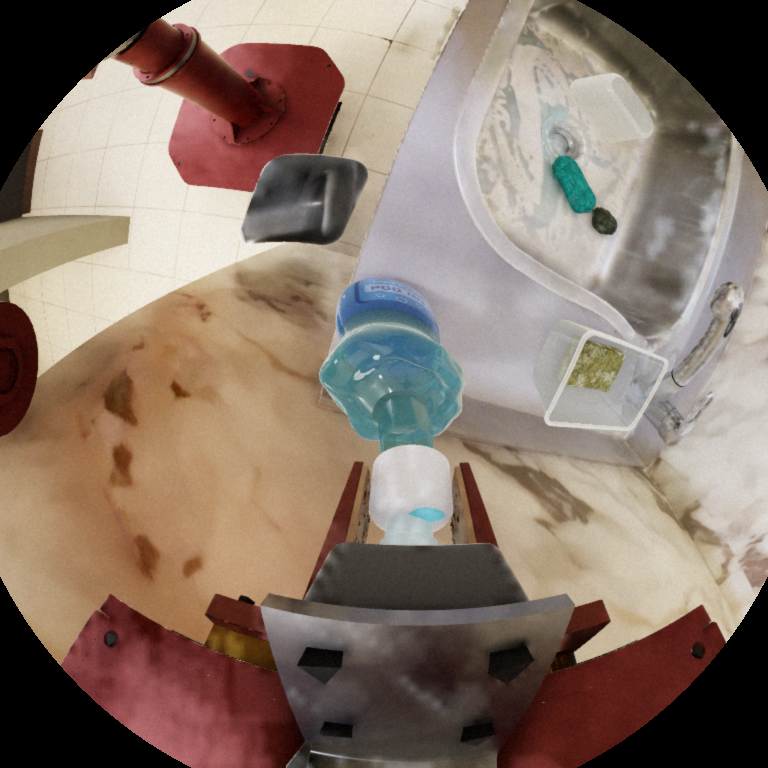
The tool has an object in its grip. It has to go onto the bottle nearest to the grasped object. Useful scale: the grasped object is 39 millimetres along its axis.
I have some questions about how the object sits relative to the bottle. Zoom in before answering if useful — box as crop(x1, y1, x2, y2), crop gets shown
crop(330, 370, 530, 570)
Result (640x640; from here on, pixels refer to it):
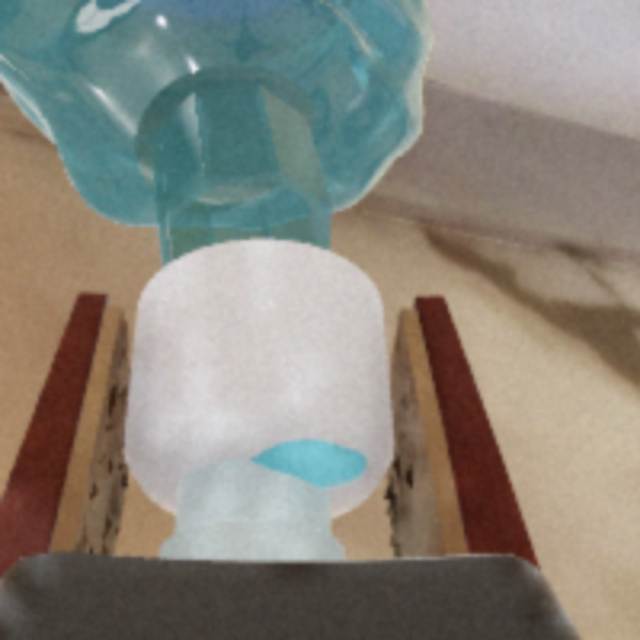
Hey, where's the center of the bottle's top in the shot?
(245, 241)
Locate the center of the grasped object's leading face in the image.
(259, 320)
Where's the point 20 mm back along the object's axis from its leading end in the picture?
(258, 458)
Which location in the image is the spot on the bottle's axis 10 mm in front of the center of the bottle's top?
(254, 294)
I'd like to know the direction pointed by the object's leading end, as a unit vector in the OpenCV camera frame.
[0.06, -0.59, 0.81]
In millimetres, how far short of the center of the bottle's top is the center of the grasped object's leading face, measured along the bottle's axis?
15 mm
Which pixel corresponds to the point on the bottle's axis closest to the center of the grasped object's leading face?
(259, 323)
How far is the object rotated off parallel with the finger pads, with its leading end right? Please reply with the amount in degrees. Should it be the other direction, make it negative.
0
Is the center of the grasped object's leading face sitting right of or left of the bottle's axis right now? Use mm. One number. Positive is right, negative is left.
0
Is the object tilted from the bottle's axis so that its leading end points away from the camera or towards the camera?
Towards
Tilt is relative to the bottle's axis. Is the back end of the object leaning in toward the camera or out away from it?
away
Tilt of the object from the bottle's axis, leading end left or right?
Right
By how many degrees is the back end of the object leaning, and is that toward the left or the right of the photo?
8°, toward the left.
